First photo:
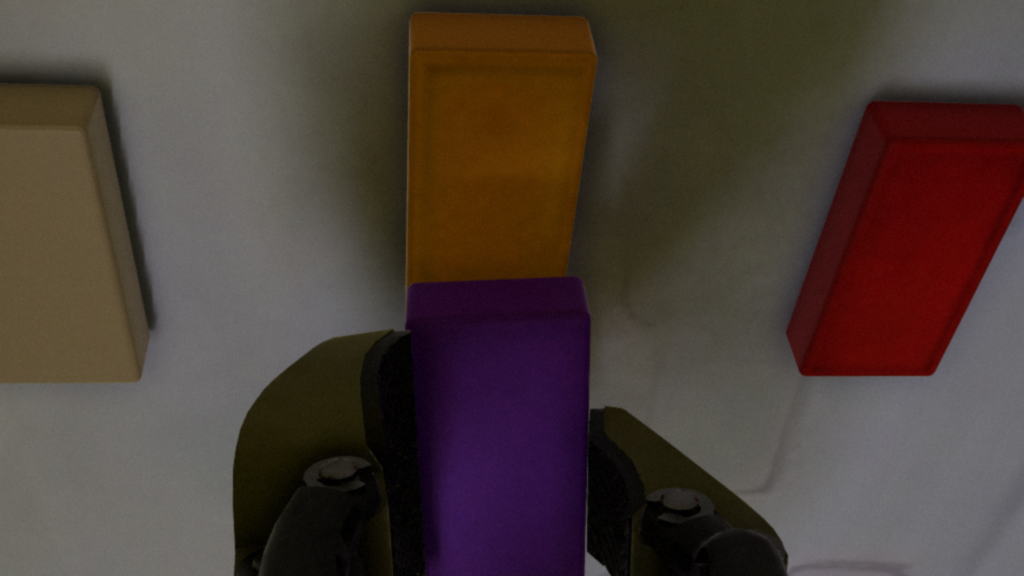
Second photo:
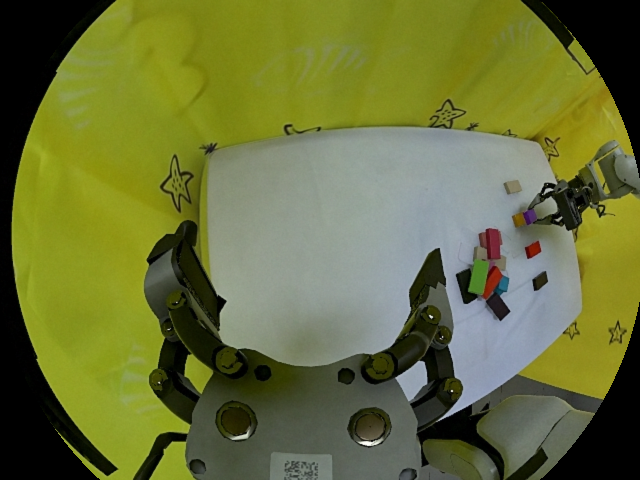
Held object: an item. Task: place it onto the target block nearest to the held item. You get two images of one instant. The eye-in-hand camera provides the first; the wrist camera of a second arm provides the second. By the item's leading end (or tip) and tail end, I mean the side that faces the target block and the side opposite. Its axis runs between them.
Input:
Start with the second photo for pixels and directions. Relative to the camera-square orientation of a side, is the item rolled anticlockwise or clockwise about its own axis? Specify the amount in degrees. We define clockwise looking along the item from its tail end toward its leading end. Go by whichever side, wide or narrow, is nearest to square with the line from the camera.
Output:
anticlockwise, 4 deg
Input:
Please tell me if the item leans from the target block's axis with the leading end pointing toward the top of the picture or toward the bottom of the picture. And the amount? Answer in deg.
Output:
down, 2 deg
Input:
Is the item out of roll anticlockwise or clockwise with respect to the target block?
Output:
anticlockwise
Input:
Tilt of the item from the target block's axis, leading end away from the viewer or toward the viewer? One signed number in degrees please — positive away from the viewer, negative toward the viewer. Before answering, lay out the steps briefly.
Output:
If it were straight, the item would be seen about 57° from end-on
It's seen about 70° from end-on
Its tail end leans 70 - 57 = 13° away from the viewer, so its leading end points toward the viewer
So: -13
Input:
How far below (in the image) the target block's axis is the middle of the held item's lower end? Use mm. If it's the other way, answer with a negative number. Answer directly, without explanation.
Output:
1.9
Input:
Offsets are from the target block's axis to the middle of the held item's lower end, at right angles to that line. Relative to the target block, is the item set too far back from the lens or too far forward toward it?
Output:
Too far forward toward the lens, 18.9 mm.
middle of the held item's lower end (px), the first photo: (498, 420)
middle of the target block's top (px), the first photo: (488, 269)
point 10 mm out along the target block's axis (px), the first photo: (491, 308)
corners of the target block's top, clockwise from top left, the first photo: (408, 50), (601, 54), (546, 428), (403, 430)
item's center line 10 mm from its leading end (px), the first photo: (501, 456)
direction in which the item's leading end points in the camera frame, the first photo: [-0.06, -0.51, 0.86]
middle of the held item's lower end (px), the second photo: (528, 216)
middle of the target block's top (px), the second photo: (525, 217)
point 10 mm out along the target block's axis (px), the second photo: (528, 215)
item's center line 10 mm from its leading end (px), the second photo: (531, 215)
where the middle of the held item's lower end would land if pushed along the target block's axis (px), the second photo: (522, 219)
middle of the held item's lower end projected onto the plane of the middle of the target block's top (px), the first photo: (491, 342)
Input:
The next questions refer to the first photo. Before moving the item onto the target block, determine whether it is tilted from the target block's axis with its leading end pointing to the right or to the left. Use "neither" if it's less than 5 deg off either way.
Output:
neither
